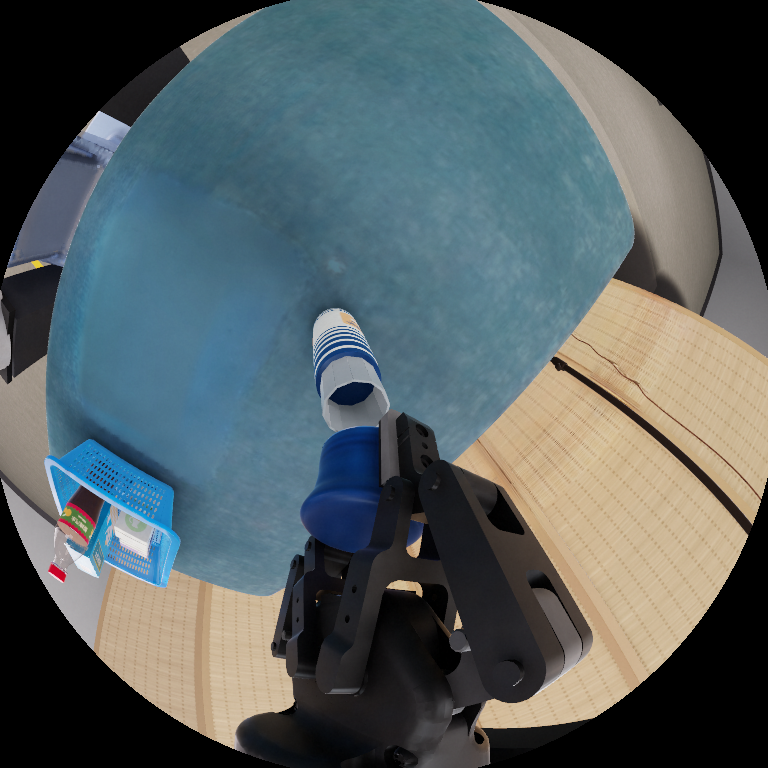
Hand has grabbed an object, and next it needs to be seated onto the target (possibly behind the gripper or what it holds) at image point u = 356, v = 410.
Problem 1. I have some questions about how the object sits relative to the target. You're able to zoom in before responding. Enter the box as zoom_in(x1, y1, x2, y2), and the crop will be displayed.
zoom_in(230, 300, 490, 560)
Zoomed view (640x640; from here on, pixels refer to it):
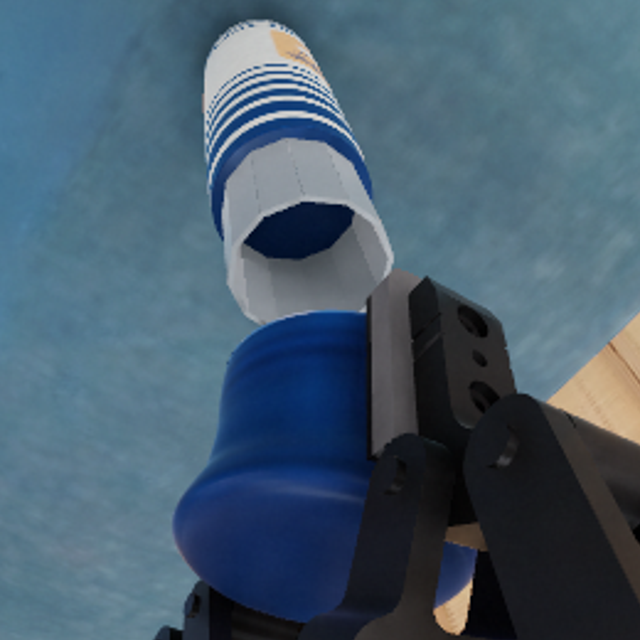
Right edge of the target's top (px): (392, 248)
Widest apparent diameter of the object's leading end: 240 px
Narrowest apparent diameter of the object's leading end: 159 px
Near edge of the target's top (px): (292, 198)
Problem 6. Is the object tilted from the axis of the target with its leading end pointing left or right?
Right
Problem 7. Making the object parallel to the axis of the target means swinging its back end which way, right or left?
Right
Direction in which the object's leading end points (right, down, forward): [0.04, -0.52, 0.86]
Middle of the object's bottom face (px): (342, 401)
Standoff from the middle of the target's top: 40.6 mm
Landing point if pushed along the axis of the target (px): (310, 284)
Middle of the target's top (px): (311, 270)
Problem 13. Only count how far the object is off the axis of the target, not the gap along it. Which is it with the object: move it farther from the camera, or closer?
Move it closer to the camera, 3.9 mm.
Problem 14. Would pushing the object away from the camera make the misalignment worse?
Yes
